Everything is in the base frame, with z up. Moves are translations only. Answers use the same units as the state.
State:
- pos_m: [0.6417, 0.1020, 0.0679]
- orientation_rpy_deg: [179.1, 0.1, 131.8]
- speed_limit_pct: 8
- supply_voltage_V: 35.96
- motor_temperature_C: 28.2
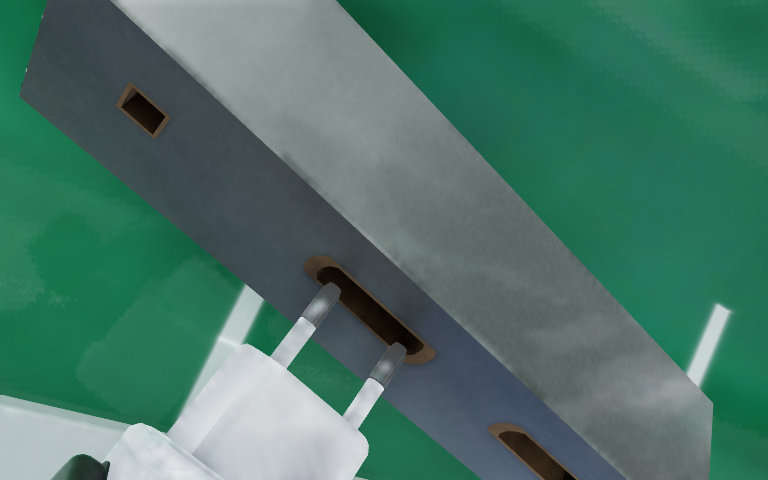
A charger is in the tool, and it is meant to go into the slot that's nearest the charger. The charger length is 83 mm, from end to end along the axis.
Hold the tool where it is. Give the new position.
[0.6417, 0.1020, 0.0679]
